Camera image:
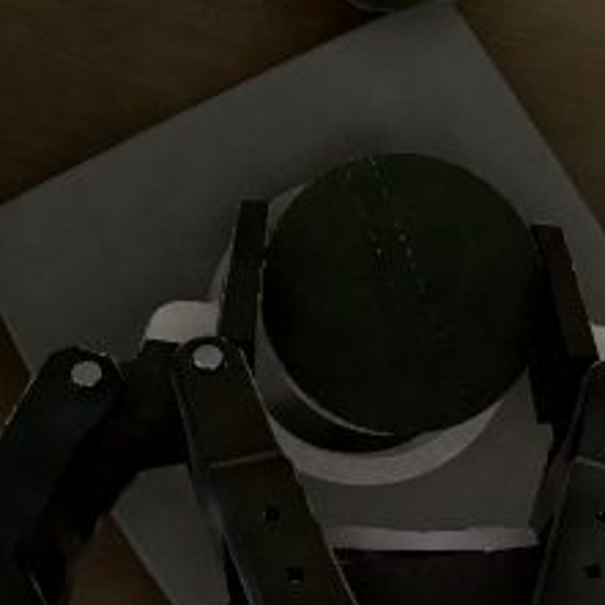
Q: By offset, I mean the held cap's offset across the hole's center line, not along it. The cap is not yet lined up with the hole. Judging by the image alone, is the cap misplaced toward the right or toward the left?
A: Toward the right
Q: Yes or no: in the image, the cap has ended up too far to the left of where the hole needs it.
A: No
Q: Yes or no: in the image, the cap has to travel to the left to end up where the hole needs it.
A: Yes
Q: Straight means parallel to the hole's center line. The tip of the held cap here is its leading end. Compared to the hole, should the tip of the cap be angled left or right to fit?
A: Left.
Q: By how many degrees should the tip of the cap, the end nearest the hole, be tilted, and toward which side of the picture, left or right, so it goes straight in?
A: 5° to the left
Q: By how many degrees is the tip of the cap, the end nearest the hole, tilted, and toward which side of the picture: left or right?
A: 5° to the right
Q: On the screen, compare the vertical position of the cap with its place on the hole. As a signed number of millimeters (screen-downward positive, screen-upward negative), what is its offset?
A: -4.2 mm
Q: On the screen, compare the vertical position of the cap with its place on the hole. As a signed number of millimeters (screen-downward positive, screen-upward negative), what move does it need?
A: +4.2 mm
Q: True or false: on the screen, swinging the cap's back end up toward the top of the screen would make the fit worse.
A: True
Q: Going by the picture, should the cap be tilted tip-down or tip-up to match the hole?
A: tip-up
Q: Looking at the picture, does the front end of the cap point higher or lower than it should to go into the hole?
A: lower
